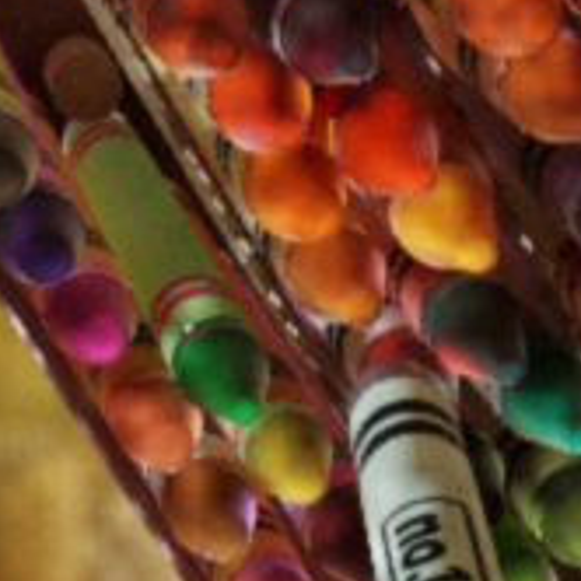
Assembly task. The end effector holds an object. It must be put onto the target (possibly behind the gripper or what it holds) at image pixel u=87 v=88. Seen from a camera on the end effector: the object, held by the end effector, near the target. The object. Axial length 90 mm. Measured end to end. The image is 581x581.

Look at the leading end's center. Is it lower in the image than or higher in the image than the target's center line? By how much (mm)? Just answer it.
lower, 2.7 mm
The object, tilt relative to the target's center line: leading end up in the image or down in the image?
up
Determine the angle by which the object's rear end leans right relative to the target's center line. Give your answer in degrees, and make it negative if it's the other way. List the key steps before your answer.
Leading end at (398, 406)
20 mm back along its center line: (425, 521)
If it were straight, that would be at (465, 502)
The difference has a component of 40.1 px left
At about 14.49 px/mm, that's 40.1 / 14.49 = 2.8 mm
Its rear end leans asin(2.8 / 20) = 8° that way, so its leading end points right
Answer: -8
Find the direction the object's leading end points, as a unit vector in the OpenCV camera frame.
[-0.15, -0.51, 0.84]
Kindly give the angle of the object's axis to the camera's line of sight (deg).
23 degrees
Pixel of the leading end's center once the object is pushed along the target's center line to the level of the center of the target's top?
(188, 107)
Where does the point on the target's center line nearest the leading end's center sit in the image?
(256, 384)
